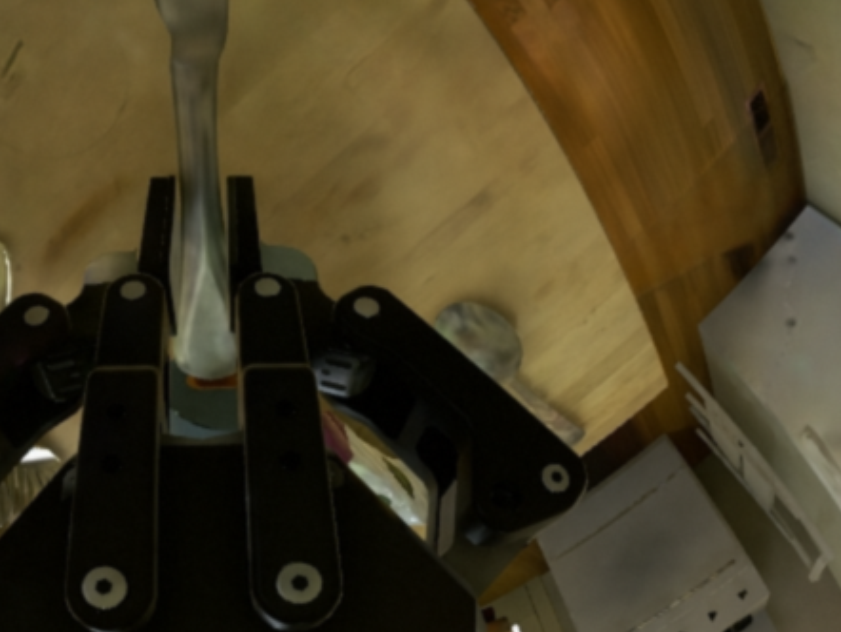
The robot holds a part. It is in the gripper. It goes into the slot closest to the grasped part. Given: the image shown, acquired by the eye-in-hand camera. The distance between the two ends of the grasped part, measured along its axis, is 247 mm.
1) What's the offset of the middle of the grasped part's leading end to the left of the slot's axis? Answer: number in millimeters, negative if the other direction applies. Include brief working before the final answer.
Leading end at x=212, y=376, slot at x=231, y=379
Gap along the axis ≈ 12.2 mm
Pushed straight in, it lands at x=214, y=400
Its miss has a component of 17.8 px to the left
Scale that way ≈ 2.61 px/mm
Offset = 17.8 / 2.61 = 6.8 mm
So: 6.8
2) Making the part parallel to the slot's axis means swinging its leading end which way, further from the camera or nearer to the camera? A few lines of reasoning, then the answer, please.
Leading end at x=212, y=376
50 mm back along its center line: x=205, y=275
If it were straight, that would be at x=207, y=255
The difference has a component of 16.8 px nearer to the camera
At about 1.64 px/mm, that's 16.8 / 1.64 = 10.2 mm
Its tail end leans asin(10.2 / 50) = 12° that way, so its leading end points further from the camera
So: nearer
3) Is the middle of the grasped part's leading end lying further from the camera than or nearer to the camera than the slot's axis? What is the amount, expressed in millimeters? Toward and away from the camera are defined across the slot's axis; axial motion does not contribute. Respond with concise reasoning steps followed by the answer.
Leading end at x=212, y=376, slot at x=231, y=379
Gap along the axis ≈ 12.2 mm
Pushed straight in, it lands at x=214, y=400
Its miss has a component of 21.1 px nearer to the camera
Scale that way ≈ 1.76 px/mm
Offset = 21.1 / 1.76 = 12.0 mm
So: 12.0 mm nearer
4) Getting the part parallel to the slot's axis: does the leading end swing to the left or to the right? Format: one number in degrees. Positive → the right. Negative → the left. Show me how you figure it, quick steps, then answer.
Leading end at x=212, y=376
50 mm back along its center line: x=205, y=275
If it were straight, that would be at x=207, y=255
The difference has a component of 1.7 px to the left
At about 3.29 px/mm, that's 1.7 / 3.29 = 0.5 mm
Its tail end leans asin(0.5 / 50) = 1° that way, so its leading end points to the right
So: -1
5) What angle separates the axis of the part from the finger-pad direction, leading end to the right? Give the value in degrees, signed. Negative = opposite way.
2
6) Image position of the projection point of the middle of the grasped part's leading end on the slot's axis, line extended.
x=230, y=355
